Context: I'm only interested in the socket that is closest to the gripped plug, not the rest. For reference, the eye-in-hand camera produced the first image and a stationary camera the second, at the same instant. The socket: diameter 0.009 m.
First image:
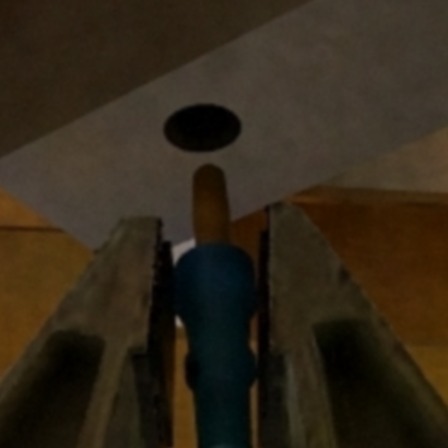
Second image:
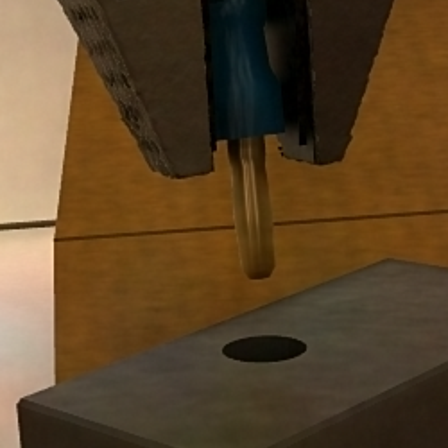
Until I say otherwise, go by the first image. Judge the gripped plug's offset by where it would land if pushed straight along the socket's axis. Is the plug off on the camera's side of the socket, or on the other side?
the camera's side

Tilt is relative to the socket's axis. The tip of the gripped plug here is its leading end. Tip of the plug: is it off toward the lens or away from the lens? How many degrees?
Away from the lens, 10°

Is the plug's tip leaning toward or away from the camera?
It's leaning away from the camera.
